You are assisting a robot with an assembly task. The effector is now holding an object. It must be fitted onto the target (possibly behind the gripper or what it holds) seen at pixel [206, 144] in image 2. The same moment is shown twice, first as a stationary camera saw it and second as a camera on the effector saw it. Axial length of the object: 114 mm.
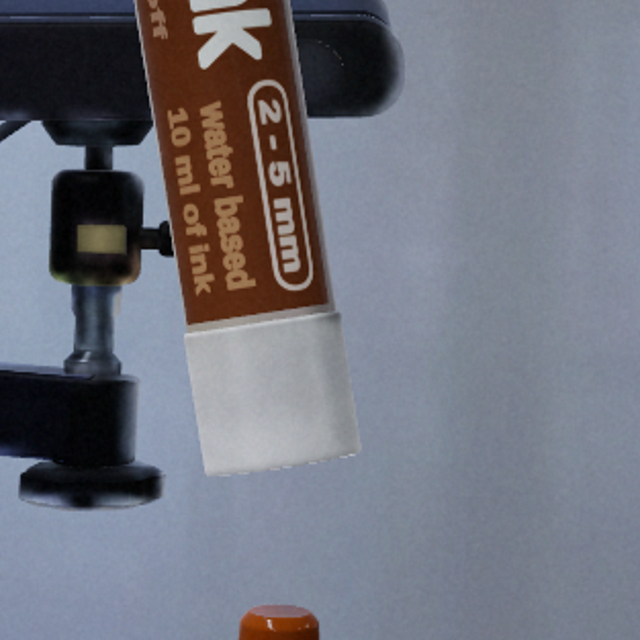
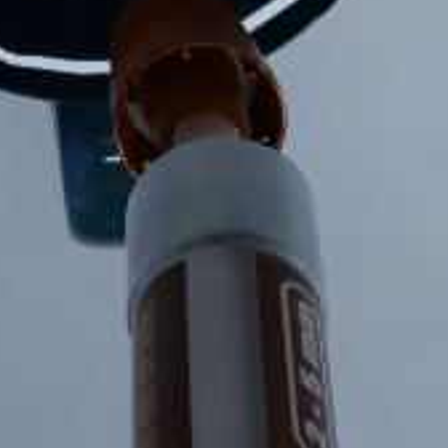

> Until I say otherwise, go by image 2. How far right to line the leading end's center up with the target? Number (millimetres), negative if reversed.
+0.3

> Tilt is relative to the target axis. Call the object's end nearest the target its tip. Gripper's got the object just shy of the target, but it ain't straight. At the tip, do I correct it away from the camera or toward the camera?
Away
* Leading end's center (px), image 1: [283, 464]
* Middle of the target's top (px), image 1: [279, 610]
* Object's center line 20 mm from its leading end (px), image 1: [256, 288]
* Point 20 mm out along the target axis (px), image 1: [284, 438]
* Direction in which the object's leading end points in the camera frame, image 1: [0.15, 0.98, 0.11]
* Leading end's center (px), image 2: [221, 215]
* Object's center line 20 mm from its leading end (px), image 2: [229, 348]
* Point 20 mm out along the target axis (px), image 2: [228, 227]
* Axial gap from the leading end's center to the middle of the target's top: 17.1 mm
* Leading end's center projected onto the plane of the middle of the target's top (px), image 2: [202, 145]
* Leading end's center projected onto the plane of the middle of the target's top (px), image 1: [279, 610]
